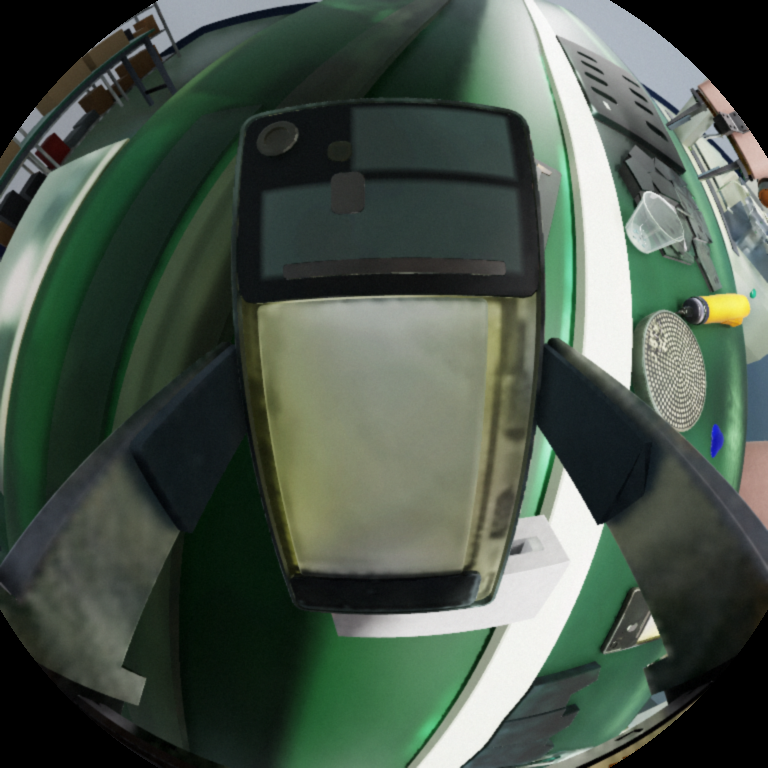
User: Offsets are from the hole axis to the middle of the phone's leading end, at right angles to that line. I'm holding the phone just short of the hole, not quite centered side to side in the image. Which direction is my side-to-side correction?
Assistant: Rightward.

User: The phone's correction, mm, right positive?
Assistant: 21.4 mm

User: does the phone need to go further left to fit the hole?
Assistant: no

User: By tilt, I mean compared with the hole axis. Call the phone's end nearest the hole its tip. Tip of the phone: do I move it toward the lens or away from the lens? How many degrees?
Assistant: Away from the lens, 5°

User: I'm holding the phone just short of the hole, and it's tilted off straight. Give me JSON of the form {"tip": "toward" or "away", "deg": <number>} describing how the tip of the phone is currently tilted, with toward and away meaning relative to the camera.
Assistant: {"tip": "toward", "deg": 5}

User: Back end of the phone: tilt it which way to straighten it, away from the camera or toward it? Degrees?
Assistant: Toward the camera, 5°

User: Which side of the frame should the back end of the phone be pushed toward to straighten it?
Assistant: Right

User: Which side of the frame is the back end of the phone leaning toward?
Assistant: Left

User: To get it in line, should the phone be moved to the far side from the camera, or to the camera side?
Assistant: To the far side from the camera, 34.7 mm.

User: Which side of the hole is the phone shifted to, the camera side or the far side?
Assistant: The camera side, 34.7 mm.

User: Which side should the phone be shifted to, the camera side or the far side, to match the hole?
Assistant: The far side, 34.7 mm.
